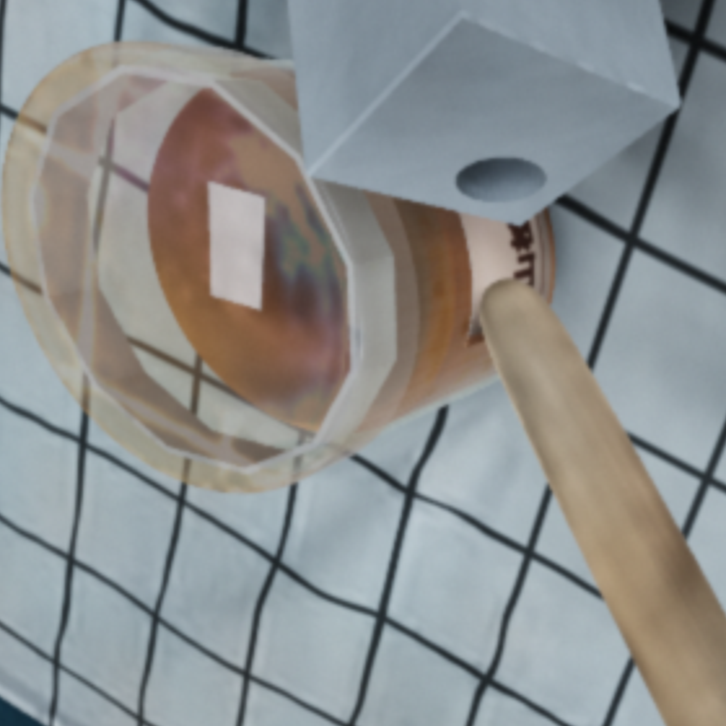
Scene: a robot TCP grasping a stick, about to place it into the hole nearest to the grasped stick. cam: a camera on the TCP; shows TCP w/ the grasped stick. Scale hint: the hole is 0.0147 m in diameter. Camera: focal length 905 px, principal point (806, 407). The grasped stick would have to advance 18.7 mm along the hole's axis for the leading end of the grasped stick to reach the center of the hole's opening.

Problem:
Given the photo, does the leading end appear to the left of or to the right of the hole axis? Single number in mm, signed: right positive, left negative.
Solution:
-2.8
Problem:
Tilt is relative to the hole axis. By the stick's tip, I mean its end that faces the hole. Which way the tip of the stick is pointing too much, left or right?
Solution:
It points too much to the left.
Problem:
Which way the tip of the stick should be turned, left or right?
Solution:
It should be turned to the right.
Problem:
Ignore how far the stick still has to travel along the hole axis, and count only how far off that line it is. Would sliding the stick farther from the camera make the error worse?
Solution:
Yes
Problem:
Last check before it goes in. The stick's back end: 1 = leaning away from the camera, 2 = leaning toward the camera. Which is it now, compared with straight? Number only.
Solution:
2
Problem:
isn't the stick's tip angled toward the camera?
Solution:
no
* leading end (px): (501, 289)
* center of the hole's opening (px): (501, 180)
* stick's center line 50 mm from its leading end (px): (637, 552)
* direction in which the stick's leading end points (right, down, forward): [-0.50, -0.83, 0.25]
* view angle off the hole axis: 60°
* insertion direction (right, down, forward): [-0.22, -0.95, 0.23]
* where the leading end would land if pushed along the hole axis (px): (485, 188)
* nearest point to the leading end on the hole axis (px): (517, 282)
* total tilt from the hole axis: 17°
